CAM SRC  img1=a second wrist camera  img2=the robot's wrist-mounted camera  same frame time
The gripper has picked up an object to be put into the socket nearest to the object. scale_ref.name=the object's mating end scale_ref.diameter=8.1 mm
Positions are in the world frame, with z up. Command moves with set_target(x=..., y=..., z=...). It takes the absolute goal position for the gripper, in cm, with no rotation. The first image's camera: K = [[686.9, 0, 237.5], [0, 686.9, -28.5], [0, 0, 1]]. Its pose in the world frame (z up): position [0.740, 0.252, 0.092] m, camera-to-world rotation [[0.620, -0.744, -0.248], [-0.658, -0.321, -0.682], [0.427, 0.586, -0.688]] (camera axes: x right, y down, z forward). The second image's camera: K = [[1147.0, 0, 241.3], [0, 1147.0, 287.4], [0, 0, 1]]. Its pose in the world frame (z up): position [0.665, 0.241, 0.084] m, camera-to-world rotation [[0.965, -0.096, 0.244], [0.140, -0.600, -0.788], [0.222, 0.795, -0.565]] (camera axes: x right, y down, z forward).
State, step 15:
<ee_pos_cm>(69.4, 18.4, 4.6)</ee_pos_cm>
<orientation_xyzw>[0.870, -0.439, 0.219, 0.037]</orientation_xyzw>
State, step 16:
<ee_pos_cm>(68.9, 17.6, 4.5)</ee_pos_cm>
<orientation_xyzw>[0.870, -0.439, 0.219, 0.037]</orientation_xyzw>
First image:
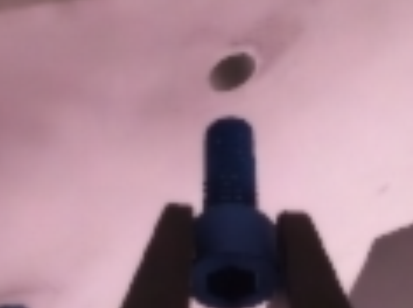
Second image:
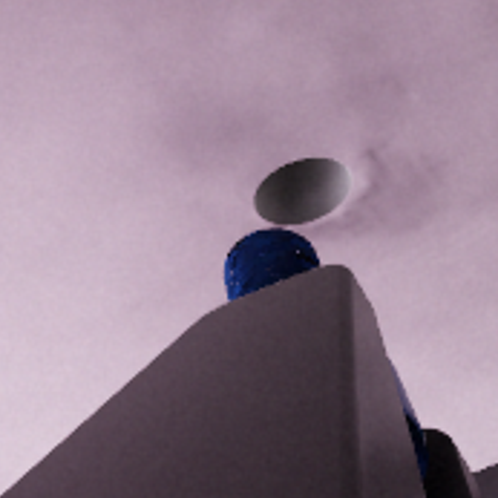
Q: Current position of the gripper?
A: (68.9, 17.6, 4.5)
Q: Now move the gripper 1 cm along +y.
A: set_target(x=68.9, y=18.6, z=4.5)
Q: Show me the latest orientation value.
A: [0.870, -0.439, 0.219, 0.037]
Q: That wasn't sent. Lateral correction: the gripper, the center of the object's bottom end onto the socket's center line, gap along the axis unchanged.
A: set_target(x=69.5, y=17.5, z=4.5)
